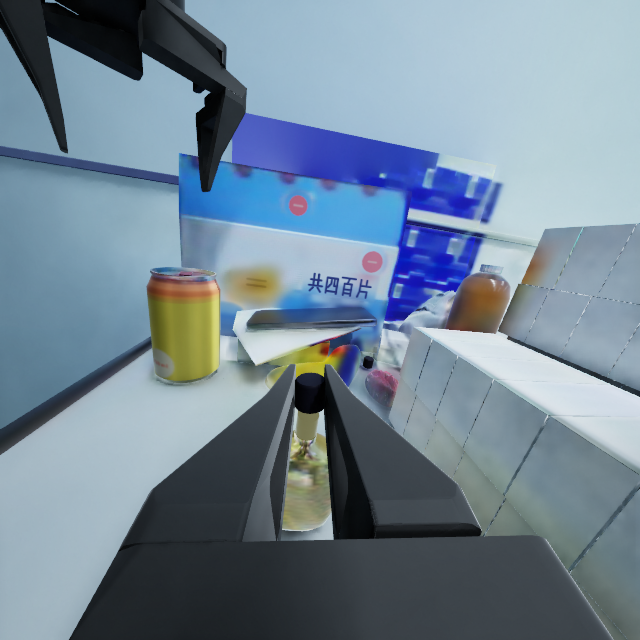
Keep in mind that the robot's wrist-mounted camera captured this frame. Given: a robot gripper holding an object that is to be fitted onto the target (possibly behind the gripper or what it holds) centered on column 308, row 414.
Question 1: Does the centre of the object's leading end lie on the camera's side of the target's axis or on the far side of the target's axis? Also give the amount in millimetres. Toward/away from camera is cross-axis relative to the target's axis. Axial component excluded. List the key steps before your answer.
Lower end at (310, 404), target at (308, 414)
Gap along the axis ≈ 9.7 mm
Pushed straight on, it lands at (307, 421)
Its miss has a component of 7.0 px towards the camera
Scale that way ≈ 1.39 px/mm
Offset = 7.0 / 1.39 = 5.0 mm
So: Camera's side, 5.0 mm
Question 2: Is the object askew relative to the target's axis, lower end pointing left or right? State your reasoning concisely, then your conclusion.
Lower end at (310, 404)
10 mm back along its center line: (310, 386)
If it were straight, that would be at (312, 387)
The difference has a component of 2.3 px left
At about 2.1 px/mm, that's 2.3 / 2.1 = 1.1 mm
Its upper end leans asin(1.1 / 10) = 6° that way, so its lower end points right
So: Right
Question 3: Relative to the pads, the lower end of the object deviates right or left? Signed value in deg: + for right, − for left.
0
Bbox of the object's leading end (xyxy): [294, 396, 325, 414]
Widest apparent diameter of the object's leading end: 31 px
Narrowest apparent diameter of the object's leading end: 18 px
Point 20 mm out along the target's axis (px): (313, 381)
